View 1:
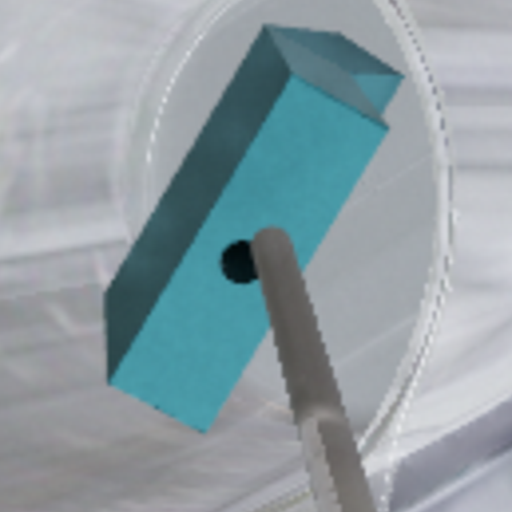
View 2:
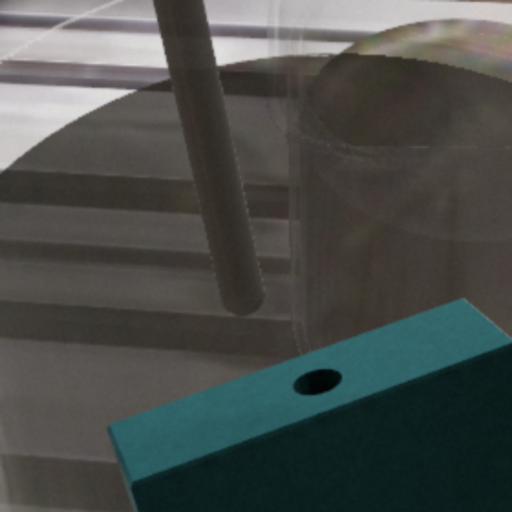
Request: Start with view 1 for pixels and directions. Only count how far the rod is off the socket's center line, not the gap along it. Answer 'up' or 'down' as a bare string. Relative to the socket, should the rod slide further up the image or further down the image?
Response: down

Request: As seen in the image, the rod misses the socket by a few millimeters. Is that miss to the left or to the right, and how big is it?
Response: To the right, 2.8 mm

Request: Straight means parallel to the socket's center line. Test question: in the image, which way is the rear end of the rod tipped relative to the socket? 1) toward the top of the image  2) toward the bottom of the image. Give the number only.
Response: 2

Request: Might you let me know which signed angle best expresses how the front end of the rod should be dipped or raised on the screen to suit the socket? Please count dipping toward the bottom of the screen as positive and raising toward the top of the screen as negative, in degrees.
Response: +3°
